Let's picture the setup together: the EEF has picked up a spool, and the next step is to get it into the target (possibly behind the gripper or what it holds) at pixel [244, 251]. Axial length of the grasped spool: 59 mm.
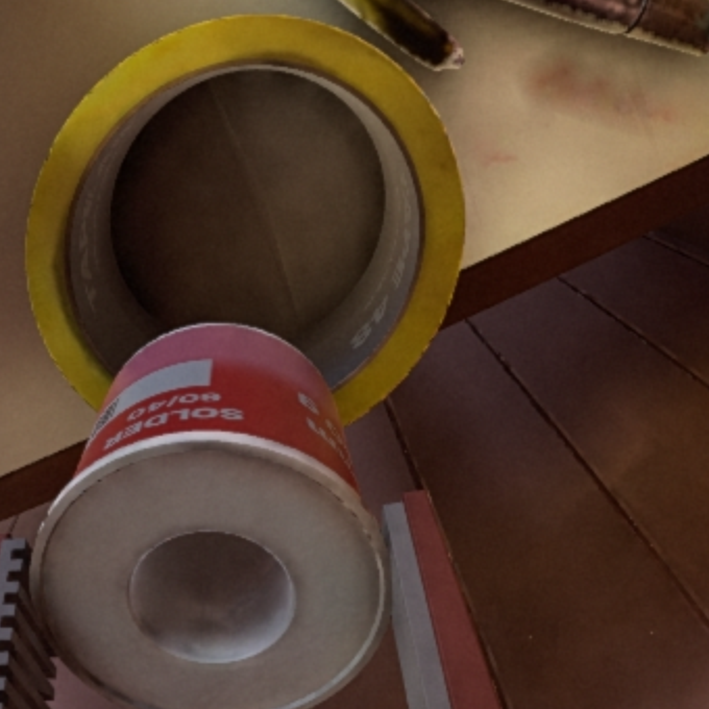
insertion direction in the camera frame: [-0.02, -0.29, 0.96]
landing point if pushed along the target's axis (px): [222, 410]

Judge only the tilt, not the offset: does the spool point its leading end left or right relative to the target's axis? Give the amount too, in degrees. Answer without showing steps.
left, 1°

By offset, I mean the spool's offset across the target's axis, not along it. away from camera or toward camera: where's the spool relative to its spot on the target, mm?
away from camera, 37.8 mm

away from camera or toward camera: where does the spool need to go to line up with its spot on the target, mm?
toward camera, 37.8 mm

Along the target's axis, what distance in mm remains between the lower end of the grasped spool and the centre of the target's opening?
Hard to tell from nearly end-on: roughly 2 to 20 mm. A look from the side would help.
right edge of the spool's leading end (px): [337, 447]
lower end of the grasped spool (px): [220, 436]
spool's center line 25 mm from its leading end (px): [216, 494]
